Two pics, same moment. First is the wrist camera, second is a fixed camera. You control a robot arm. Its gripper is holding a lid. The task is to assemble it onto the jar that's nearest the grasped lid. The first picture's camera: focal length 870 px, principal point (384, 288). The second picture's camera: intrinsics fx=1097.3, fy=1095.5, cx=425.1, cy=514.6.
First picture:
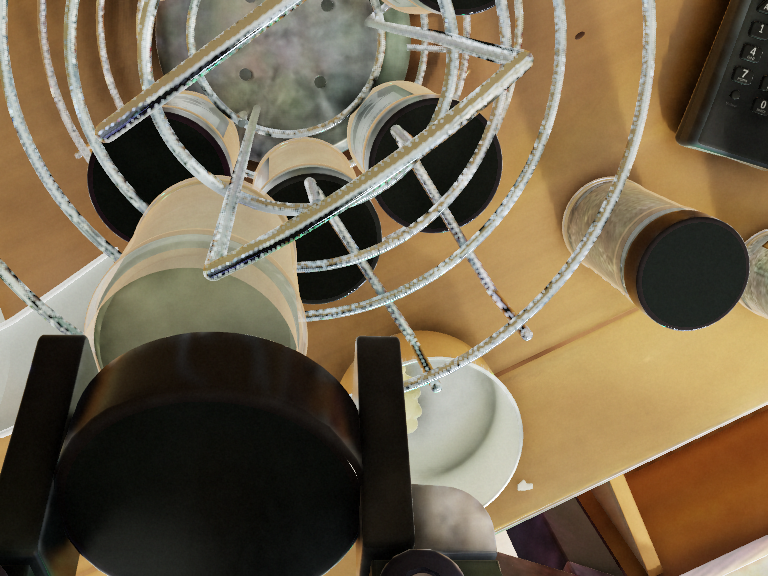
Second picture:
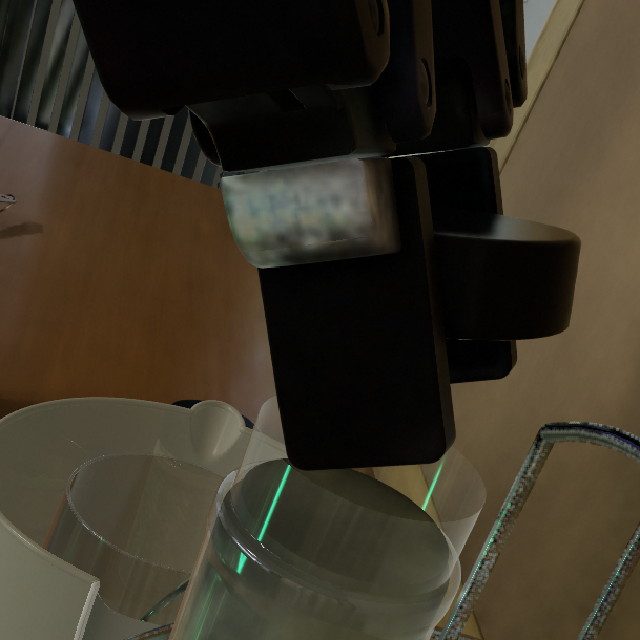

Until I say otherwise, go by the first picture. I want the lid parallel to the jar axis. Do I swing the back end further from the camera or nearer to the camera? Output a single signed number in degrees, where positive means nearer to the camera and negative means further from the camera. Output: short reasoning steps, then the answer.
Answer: Leading end at (221, 446)
10 mm back along its center line: (214, 494)
If it were straight, that would be at (217, 478)
The difference has a component of 17.7 px further from the camera
At about 6.17 px/mm, that's 17.7 / 6.17 = 2.9 mm
Its back end leans asin(2.9 / 10) = 17° that way, so its leading end points nearer to the camera
Final answer: 17
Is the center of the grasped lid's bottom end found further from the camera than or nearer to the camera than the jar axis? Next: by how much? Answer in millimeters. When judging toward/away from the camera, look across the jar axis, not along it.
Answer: 0.0 mm
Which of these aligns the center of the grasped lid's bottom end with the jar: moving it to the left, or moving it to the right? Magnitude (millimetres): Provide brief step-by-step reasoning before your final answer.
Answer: Leading end at (221, 446), jar at (196, 346)
Gap along the axis ≈ 40.3 mm
Pushed straight on, it lands at (231, 351)
Its miss has a component of 35.3 px to the right
Scale that way ≈ 5.13 px/mm
Offset = 35.3 / 5.13 = 6.9 mm
Final answer: 6.9 mm left
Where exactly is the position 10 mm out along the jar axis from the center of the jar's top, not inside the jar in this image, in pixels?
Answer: (192, 366)
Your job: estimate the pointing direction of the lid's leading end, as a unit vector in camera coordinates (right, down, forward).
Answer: [-0.06, -0.55, 0.83]
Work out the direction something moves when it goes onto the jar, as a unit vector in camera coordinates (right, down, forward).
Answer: [-0.13, -0.30, 0.95]
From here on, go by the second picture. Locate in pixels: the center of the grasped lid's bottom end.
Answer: (417, 306)
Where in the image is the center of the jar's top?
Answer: (347, 517)
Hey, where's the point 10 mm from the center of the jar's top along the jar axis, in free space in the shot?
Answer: (368, 467)
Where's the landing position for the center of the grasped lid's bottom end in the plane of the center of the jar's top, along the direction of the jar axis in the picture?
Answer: (328, 529)
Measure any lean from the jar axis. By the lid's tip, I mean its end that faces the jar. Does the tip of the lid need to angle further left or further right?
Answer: Further left
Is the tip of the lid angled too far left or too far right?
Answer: Too far right
